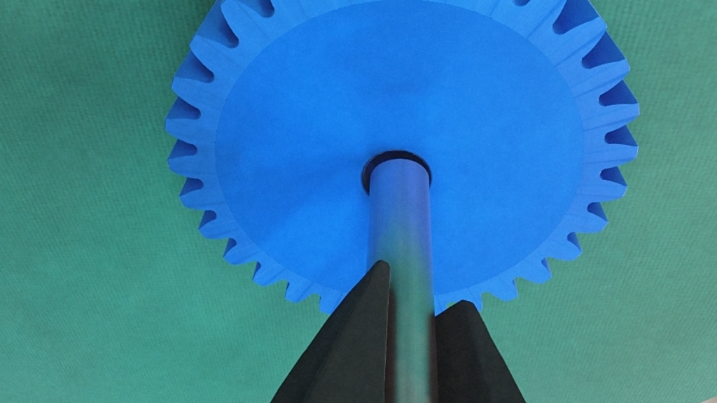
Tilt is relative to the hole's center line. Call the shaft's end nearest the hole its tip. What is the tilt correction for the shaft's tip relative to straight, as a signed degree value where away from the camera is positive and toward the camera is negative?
+9°

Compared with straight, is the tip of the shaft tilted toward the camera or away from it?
The tip is tilted 9° toward the camera.

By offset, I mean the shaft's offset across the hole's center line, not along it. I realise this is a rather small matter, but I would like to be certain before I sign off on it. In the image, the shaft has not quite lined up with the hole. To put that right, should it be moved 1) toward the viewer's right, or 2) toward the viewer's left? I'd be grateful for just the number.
2

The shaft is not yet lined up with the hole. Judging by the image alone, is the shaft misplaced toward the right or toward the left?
Toward the right

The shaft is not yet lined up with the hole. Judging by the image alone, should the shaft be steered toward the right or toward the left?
Toward the left

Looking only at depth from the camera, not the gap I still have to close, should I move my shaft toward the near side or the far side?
Toward the far side.
